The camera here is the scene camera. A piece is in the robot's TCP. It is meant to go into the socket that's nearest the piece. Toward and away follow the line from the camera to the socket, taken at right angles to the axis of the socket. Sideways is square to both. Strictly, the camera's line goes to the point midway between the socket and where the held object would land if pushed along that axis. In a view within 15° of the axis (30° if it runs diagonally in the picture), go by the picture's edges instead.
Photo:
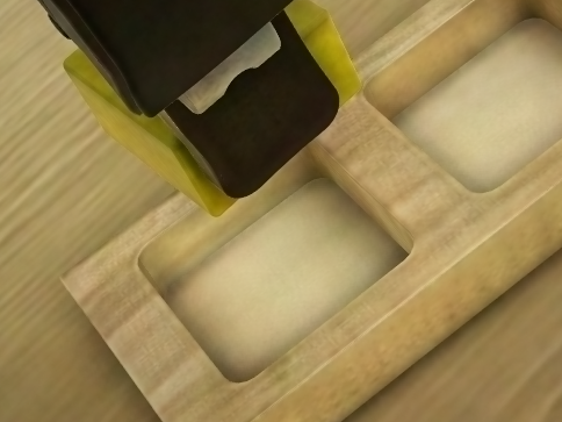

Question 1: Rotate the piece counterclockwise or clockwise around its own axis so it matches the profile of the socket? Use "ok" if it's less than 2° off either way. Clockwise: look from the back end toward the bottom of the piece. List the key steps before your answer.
Across its bottom, its midline runs from (158, 176) to (303, 48)
Matched to the socket, that would run from (152, 170) to (311, 54)
So it's rolled about 8° counterclockwise
Answer: clockwise

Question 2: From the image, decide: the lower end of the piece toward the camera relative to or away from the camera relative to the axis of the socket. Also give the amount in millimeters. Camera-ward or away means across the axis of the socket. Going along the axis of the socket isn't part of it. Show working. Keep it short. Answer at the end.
Bottom at (232, 112), socket at (270, 251)
Gap along the axis ≈ 34.4 mm
Pushed straight in, it lands at (308, 246)
Its miss has a component of 14.6 px toward the camera
Scale that way ≈ 4.26 px/mm
Offset = 14.6 / 4.26 = 3.4 mm
Answer: toward, 3.4 mm

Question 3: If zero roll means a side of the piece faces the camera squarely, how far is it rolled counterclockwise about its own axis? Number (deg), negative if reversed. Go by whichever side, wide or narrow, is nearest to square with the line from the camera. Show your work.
Across its bottom, its midline runs from (158, 176) to (303, 48)
Square to the camera, that would run from (145, 160) to (318, 63)
So it's rolled about 18° counterclockwise
Answer: 18

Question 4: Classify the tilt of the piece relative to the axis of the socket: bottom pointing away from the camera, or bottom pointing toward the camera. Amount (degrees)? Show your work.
Bottom at (232, 112)
10 mm back along its center line: (208, 68)
If it were straight, that would be at (207, 68)
The difference has a component of 0.8 px toward the camera
At about 4.2 px/mm, that's 0.8 / 4.2 = 0.2 mm
Its back end leans asin(0.2 / 10) = 1° that way, so its bottom points away from the camera
Answer: away, 1°

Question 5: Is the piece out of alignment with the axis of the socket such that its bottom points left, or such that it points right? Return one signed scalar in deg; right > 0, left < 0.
0
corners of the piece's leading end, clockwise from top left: (104, 134), (245, 12), (366, 88), (217, 223)
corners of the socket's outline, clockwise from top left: (128, 256), (302, 128), (425, 246), (235, 391)
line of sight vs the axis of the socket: 44°
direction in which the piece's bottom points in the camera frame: [0.35, 0.65, 0.68]
